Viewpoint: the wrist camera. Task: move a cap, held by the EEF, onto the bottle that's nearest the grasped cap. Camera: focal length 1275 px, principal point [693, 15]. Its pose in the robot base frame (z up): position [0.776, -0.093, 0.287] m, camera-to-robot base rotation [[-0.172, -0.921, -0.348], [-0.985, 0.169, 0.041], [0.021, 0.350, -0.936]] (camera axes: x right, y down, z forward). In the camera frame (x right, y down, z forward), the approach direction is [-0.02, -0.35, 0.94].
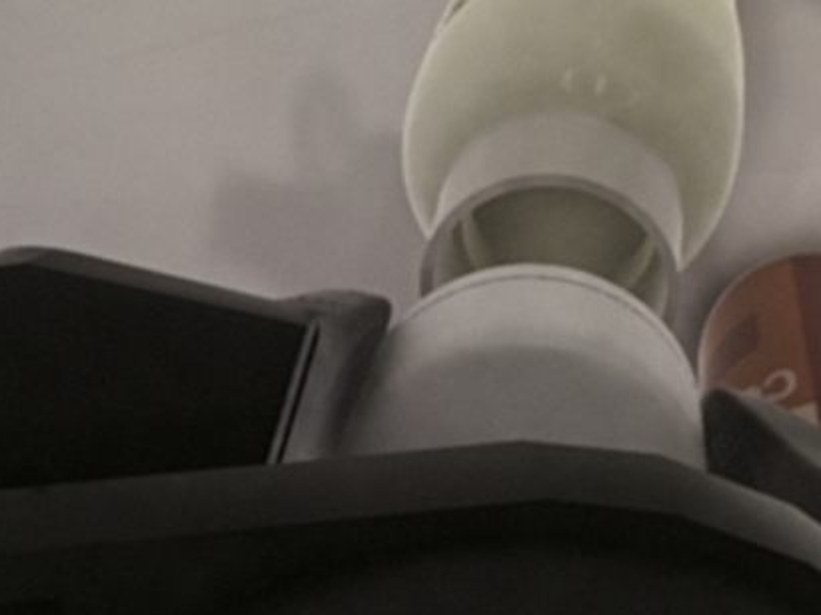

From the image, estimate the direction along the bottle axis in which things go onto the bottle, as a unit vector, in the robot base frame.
[0.00, 0.00, -1.00]
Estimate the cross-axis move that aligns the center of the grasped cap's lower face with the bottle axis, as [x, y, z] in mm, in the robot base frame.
[4.2, -1.4, 0.0]
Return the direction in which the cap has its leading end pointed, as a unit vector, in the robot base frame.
[-0.18, 0.08, -0.98]
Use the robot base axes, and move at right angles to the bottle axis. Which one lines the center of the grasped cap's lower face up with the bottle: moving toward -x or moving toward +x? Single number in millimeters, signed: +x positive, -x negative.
4.2
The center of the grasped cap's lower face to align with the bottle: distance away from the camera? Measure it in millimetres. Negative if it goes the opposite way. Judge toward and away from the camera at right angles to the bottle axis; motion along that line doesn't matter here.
-4.4
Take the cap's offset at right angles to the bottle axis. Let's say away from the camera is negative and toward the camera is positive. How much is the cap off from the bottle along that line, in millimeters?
-4.4 mm
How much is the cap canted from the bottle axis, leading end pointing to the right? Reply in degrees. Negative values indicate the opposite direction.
-1
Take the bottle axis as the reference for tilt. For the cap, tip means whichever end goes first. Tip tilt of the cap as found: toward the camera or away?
As found, the tip is tilted 12° away from the camera.
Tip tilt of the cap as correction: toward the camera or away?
As correction, the tip should be tilted 12° toward the camera.
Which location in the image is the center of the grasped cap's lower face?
[529, 428]
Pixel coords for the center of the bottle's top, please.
[550, 289]
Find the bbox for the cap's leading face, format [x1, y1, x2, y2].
[355, 264, 700, 584]
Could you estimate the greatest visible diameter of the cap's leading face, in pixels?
345
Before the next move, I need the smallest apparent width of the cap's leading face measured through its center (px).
318
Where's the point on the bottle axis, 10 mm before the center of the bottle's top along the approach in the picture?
[543, 335]
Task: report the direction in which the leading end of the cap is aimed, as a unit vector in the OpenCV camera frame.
[-0.07, -0.16, 0.98]
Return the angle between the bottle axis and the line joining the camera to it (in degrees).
33
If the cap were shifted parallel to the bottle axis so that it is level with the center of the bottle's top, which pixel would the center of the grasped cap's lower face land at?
[546, 318]
